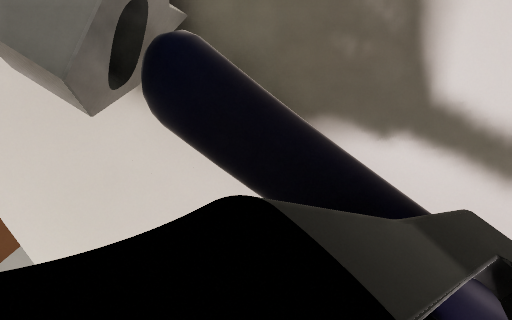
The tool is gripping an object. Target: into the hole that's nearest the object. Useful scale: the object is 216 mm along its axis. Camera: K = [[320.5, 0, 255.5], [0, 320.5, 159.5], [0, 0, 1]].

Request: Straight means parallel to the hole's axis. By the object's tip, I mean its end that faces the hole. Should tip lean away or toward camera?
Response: toward
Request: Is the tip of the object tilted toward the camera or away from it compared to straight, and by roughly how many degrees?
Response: Away from the camera, 17.2°
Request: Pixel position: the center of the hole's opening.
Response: (128, 47)
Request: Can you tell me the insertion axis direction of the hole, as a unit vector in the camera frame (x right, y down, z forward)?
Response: [-0.84, -0.53, -0.05]
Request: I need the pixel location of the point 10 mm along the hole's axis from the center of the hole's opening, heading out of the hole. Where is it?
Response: (161, 68)
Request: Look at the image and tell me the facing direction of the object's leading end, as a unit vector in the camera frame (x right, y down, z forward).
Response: [-0.77, -0.58, 0.24]
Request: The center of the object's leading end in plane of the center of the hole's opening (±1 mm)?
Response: no
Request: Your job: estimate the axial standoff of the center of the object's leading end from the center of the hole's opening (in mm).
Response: 7
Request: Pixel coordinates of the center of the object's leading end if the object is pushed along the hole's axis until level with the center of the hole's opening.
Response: (128, 48)
